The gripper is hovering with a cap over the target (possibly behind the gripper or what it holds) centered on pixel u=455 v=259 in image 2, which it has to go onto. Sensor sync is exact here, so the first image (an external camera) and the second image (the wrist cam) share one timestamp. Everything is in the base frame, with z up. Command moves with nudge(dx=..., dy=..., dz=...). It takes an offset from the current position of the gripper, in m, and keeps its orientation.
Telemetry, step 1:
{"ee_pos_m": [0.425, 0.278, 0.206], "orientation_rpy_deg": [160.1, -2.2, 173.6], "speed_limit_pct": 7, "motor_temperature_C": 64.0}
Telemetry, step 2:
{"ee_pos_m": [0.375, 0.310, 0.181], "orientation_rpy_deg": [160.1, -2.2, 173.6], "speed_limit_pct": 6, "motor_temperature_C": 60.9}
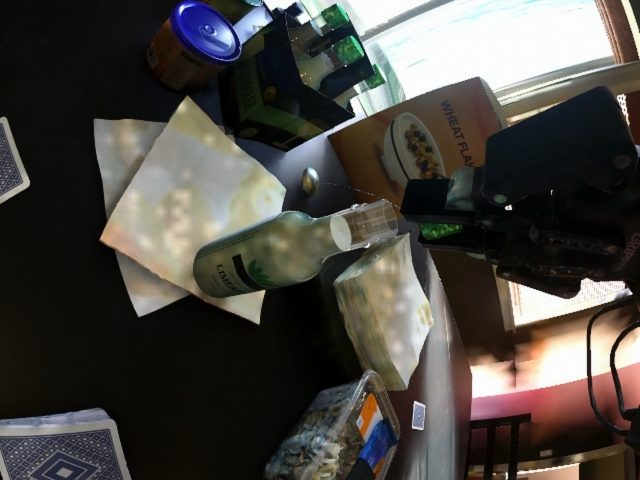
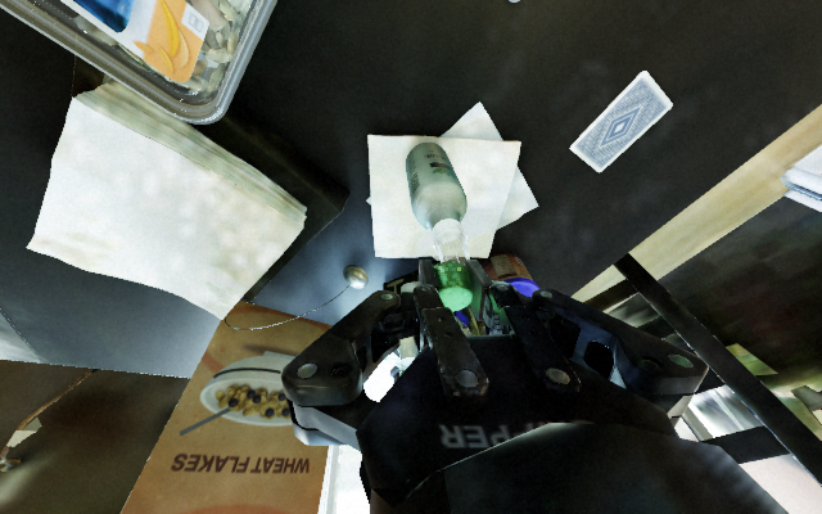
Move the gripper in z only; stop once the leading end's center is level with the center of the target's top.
nudge(dx=0.000, dy=0.000, dz=-0.015)

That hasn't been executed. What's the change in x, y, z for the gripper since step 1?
[-0.050, 0.032, -0.025]

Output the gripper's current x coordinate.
0.375 m

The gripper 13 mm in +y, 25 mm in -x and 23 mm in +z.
nudge(dx=-0.025, dy=0.013, dz=0.023)
